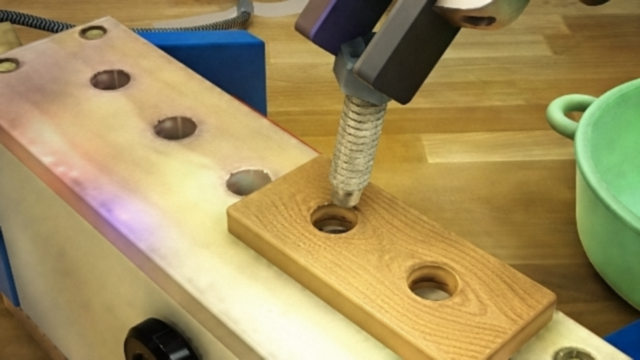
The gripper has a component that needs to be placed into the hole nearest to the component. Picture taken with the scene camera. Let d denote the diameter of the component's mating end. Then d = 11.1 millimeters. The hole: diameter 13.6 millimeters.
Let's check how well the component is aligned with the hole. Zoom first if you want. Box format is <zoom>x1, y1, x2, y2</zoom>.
<zoom>230, 50, 450, 270</zoom>
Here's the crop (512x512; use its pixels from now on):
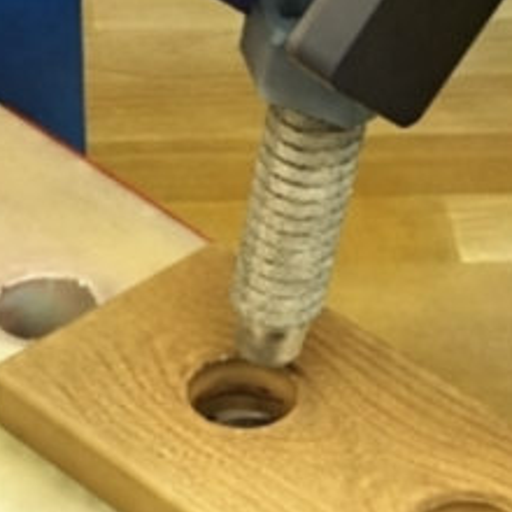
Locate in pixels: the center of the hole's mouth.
(243, 390)
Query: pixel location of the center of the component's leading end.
(266, 346)
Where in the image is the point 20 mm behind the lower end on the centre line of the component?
(293, 222)
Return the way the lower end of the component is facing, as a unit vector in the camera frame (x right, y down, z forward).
[-0.14, 0.74, 0.66]
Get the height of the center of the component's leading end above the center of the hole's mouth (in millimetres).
3
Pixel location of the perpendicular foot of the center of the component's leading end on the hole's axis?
(243, 369)
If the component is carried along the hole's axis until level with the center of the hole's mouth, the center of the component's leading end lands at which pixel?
(265, 367)
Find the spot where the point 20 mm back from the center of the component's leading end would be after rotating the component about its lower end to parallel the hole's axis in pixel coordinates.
(270, 213)
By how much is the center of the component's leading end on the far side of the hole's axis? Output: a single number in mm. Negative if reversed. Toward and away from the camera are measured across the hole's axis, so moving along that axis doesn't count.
5
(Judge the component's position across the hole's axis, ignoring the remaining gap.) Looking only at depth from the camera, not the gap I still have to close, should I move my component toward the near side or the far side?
Toward the near side.
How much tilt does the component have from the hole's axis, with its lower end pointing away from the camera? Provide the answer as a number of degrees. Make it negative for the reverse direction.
4
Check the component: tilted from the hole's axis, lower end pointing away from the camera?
yes
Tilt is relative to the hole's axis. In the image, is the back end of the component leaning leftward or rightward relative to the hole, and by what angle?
Rightward, 8°
